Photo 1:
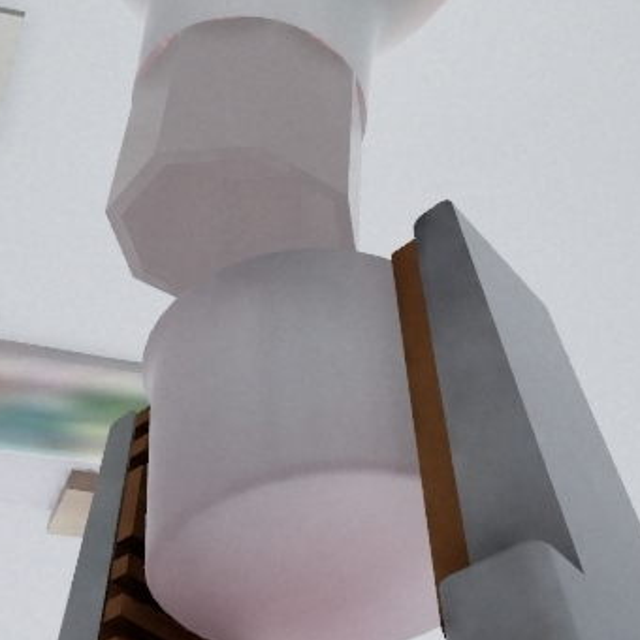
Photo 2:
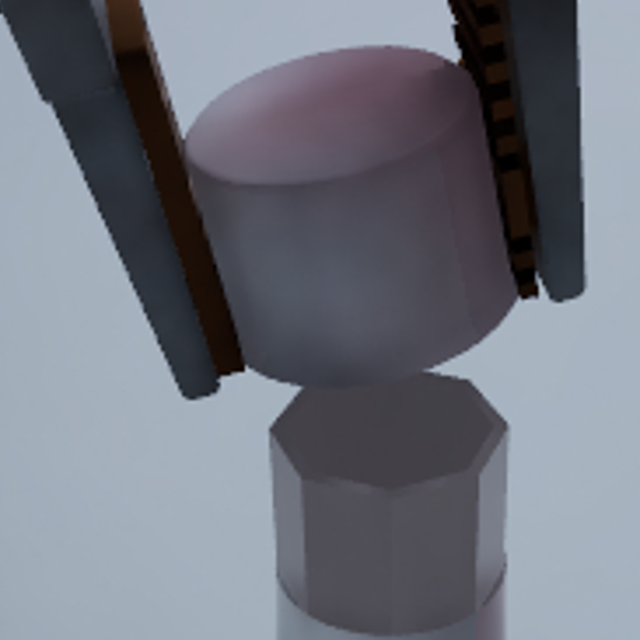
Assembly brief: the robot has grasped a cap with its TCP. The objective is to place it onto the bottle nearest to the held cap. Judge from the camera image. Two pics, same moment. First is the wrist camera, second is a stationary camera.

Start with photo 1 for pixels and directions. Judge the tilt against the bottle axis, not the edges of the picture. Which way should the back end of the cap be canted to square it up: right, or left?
It should be canted left.

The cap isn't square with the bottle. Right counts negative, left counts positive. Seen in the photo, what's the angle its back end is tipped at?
-7°

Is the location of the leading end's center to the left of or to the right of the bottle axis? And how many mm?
Right, 8 mm

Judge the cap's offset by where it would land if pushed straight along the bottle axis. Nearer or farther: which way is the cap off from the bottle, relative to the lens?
Farther

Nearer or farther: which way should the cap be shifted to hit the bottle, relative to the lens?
Nearer

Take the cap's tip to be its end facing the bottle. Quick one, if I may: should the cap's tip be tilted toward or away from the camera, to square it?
Toward
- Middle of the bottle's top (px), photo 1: [232, 239]
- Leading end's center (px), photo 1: [305, 371]
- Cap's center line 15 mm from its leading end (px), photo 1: [320, 501]
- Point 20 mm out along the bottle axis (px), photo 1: [208, 418]
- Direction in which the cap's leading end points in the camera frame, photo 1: [-0.06, -0.71, 0.70]
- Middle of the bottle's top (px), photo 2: [389, 427]
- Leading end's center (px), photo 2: [372, 298]
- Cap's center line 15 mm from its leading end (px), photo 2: [342, 174]
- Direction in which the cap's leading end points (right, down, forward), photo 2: [0.19, 0.79, 0.58]
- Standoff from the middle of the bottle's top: 8 mm
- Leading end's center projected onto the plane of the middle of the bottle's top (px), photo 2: [373, 365]
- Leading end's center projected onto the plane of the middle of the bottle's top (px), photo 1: [310, 304]
